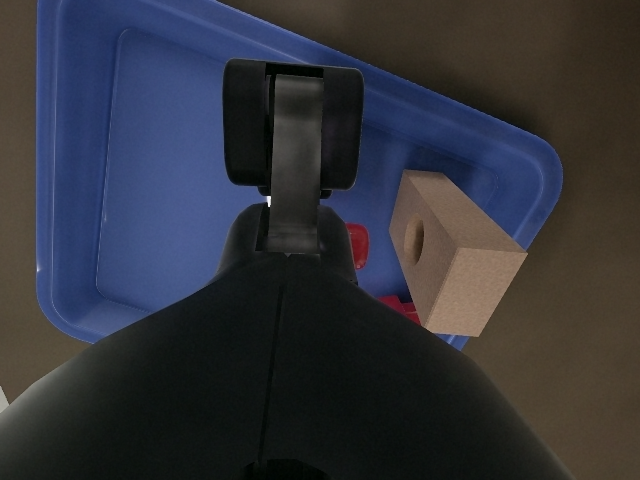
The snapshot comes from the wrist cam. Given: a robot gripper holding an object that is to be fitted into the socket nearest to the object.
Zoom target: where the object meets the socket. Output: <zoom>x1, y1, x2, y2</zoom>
<zoom>330, 190, 460, 320</zoom>
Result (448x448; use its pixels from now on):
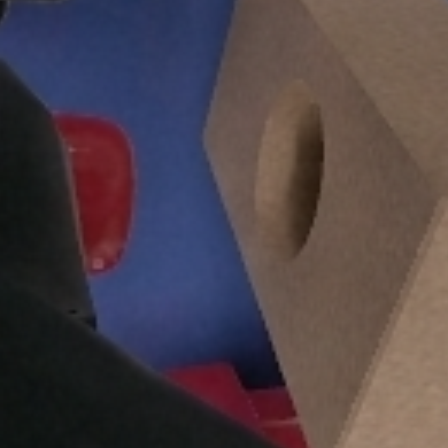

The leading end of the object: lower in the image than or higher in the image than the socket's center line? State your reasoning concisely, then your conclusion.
Leading end at [124, 198], socket at [286, 172]
Gap along the axis ≈ 28.1 mm
Pushed straight in, it lands at [290, 212]
Its miss has a component of 39.5 px toward the bottom of the picture
Scale that way ≈ 5.9 px/mm
Offset = 39.5 / 5.9 = 6.7 mm
Answer: Lower

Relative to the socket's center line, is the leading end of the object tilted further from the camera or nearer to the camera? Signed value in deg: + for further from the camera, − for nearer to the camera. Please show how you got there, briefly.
If it were straight, the object would be seen about 80° from end-on
It's seen about 79° from end-on
Its back end leans 80 - 79 = 1° nearer to the camera, so its leading end points further from the camera
Answer: 1

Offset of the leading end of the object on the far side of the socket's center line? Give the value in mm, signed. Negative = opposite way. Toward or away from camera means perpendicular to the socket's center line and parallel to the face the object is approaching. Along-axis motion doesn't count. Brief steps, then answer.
Leading end at [124, 198], socket at [286, 172]
Gap along the axis ≈ 28.1 mm
Pushed straight in, it lands at [290, 212]
Its miss has a component of 7.9 px nearer to the camera
Scale that way ≈ 2.09 px/mm
Offset = 7.9 / 2.09 = 3.8 mm
Answer: -3.8
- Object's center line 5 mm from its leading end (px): [94, 196]
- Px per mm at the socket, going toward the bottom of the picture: 5.8
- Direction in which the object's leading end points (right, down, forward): [1.00, 0.07, 0.03]
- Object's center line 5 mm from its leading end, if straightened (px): [94, 195]
